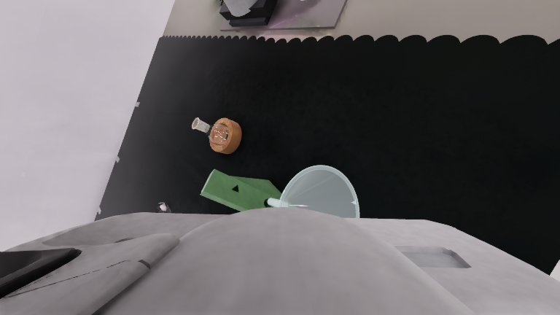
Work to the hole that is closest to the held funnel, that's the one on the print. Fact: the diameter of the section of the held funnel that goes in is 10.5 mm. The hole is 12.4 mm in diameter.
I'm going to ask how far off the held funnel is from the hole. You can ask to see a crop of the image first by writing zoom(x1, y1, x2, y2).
zoom(210, 130, 310, 230)
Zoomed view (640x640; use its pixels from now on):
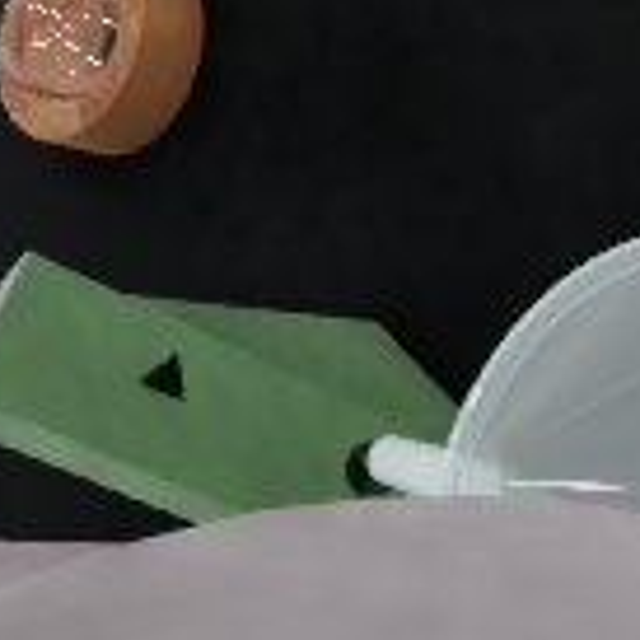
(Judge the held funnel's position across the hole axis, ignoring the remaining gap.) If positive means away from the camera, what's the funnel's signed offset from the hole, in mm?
+3.2 mm
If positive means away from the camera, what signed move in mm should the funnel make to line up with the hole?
-3.2 mm
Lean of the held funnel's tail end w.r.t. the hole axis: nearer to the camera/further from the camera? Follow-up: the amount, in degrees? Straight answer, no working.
Nearer, 7 degrees
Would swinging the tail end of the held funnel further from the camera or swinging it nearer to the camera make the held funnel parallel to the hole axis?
Further
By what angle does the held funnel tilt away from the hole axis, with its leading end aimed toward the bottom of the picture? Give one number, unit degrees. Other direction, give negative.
-14
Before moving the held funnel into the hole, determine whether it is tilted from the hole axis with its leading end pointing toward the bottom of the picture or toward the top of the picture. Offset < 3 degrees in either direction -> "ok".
Up
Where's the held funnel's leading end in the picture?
[389, 459]
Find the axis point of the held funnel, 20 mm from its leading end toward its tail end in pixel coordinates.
[430, 472]
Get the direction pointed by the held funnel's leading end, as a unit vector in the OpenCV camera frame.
[-0.46, 0.08, 0.88]
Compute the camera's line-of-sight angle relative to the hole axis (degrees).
28 degrees
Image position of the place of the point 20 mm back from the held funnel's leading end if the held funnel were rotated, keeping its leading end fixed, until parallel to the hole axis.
[436, 445]
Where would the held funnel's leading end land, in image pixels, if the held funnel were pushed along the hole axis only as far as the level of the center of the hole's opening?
[382, 461]
